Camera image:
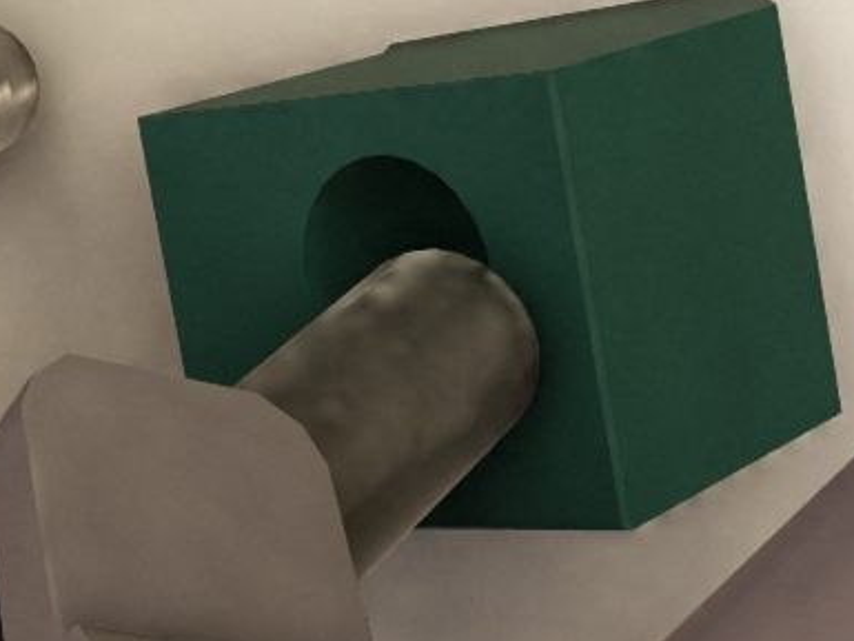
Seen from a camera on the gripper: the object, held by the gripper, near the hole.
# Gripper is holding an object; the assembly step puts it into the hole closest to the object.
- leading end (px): (450, 341)
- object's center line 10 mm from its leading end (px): (388, 398)
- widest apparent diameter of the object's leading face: 206 px
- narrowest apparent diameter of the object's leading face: 168 px
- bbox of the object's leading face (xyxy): [359, 244, 543, 437]
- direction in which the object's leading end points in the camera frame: [0.42, -0.33, 0.84]
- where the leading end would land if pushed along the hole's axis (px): (472, 332)
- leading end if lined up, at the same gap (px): (371, 280)

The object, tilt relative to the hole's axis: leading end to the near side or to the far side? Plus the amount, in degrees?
6 degrees to the far side

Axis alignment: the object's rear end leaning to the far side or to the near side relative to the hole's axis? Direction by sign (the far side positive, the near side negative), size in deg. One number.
-6

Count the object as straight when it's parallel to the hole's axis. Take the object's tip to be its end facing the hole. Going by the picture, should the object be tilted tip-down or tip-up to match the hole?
tip-down

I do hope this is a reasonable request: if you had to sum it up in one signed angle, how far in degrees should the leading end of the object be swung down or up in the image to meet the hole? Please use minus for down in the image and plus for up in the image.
-11°

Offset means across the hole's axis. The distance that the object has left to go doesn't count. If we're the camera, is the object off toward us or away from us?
toward us
